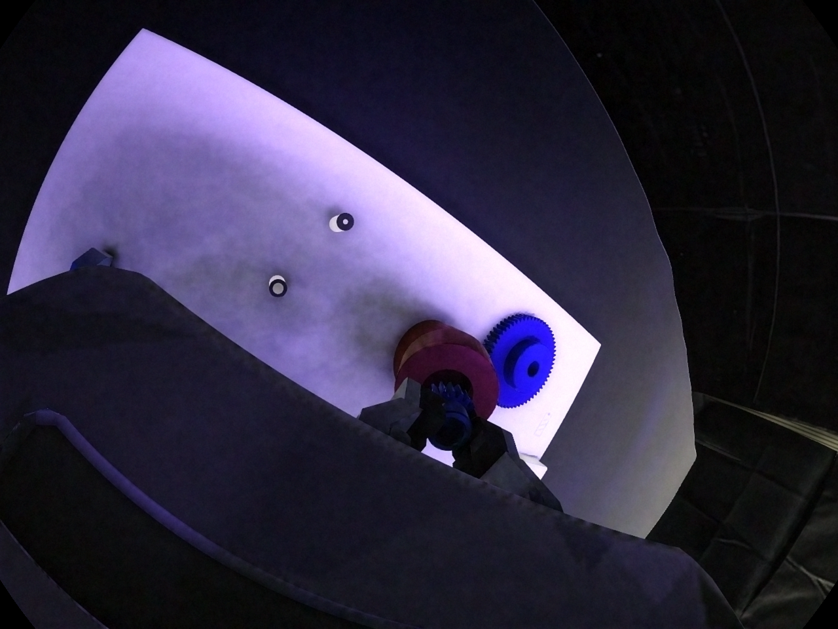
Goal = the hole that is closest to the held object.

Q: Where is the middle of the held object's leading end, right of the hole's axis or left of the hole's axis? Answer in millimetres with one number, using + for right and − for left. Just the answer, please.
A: -1.7

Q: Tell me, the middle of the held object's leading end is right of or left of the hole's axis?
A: Left

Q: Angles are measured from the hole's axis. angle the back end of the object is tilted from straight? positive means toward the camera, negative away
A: +4°

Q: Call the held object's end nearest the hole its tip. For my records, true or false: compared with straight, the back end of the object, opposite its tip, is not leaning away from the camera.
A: True

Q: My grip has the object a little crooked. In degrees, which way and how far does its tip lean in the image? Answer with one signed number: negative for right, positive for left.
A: 6°

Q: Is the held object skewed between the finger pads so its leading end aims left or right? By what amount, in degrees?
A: 0°

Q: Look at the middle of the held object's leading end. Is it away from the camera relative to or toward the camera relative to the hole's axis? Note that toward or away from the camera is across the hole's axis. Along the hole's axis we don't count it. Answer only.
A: Toward

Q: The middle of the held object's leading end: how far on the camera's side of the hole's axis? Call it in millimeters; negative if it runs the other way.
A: 3.4

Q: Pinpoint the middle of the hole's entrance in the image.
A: [447, 393]

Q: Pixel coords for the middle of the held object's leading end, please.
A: [443, 407]

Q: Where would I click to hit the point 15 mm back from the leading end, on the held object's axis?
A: [448, 424]

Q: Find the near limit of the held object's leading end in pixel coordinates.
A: [442, 381]

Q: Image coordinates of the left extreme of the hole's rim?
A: [420, 394]

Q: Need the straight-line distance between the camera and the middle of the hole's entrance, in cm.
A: 15.5 cm

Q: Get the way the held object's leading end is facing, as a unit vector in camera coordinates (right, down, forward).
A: [-0.04, -0.14, 0.99]

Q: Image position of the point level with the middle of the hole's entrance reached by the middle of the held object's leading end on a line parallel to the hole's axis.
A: [443, 386]

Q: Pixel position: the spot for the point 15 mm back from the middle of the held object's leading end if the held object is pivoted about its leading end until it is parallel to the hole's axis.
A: [443, 427]

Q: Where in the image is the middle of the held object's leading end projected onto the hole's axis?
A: [448, 415]

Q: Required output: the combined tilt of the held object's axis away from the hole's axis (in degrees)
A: 7°
